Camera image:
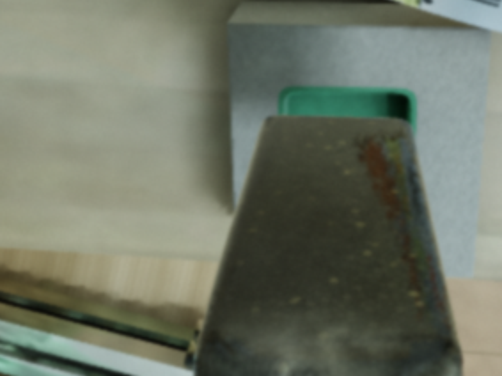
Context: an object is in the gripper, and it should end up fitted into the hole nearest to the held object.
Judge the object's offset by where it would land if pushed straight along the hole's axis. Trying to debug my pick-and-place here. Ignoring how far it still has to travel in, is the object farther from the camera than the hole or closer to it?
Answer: Closer
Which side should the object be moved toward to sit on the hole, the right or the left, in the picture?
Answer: right
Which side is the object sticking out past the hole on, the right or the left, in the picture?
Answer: left
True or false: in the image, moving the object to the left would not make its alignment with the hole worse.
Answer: False
